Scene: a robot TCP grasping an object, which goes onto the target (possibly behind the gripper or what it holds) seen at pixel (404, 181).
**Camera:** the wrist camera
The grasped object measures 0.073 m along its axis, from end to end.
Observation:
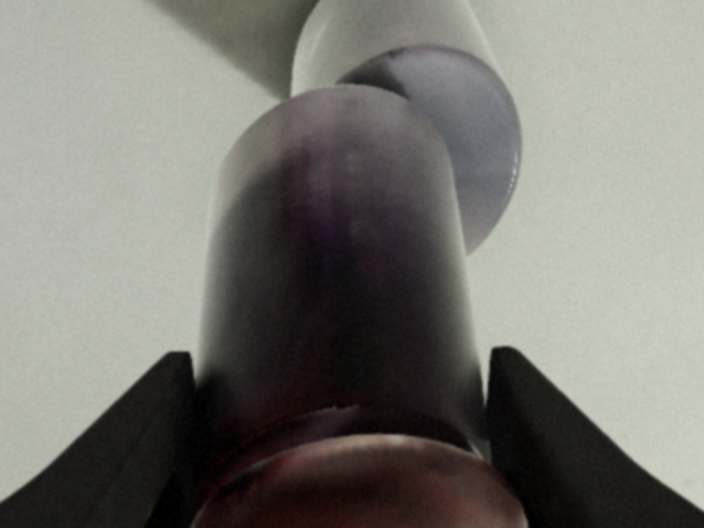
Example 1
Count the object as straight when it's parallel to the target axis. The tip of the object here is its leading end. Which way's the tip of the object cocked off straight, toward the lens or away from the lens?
Toward

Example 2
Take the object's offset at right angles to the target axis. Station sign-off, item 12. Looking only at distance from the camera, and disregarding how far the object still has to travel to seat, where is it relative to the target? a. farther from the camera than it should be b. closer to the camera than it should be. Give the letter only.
a

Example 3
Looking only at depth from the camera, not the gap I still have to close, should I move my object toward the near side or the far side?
Toward the near side.

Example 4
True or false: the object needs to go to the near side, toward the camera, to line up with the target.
True

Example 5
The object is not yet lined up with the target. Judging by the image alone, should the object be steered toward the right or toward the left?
Toward the right
